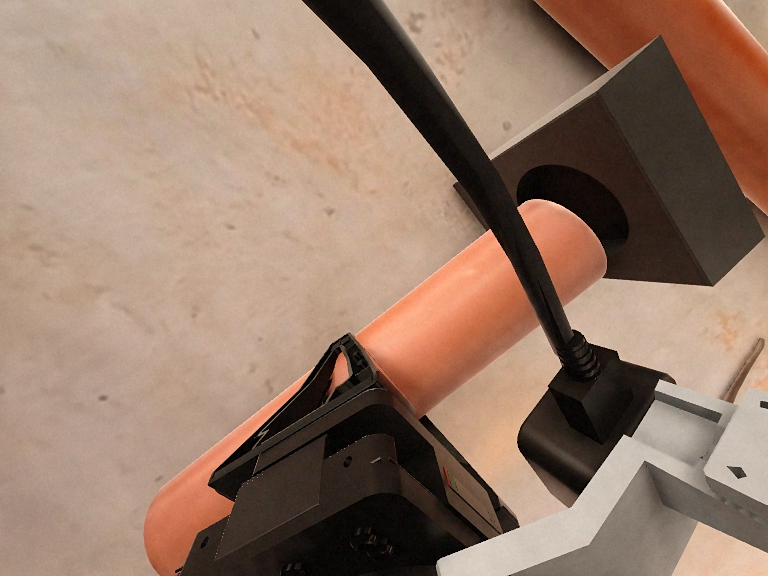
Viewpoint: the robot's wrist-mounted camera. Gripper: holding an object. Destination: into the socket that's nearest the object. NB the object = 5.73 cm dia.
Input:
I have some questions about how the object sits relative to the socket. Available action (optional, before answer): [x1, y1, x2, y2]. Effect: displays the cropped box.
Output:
[300, 100, 690, 490]
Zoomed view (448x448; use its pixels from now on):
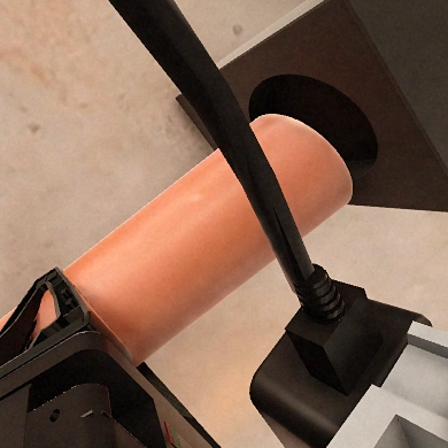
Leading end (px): x=295, y=162
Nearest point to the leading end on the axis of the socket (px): x=292, y=142
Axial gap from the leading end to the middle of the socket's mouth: 0.7 cm
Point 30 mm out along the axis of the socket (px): x=256, y=174
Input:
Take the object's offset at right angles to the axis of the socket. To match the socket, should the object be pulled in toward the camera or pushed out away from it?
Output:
Pulled in
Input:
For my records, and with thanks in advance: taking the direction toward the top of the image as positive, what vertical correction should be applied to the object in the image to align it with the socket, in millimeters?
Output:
+8 mm
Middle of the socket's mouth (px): x=303, y=132
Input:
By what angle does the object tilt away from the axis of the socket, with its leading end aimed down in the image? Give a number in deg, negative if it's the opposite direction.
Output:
4
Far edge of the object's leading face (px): x=274, y=180
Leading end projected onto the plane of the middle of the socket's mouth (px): x=306, y=152
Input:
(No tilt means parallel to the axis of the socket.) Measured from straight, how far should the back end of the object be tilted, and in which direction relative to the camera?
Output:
3°, toward the camera
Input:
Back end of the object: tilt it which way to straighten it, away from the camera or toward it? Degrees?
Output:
Toward the camera, 3°
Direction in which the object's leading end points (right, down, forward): [0.79, -0.62, -0.02]
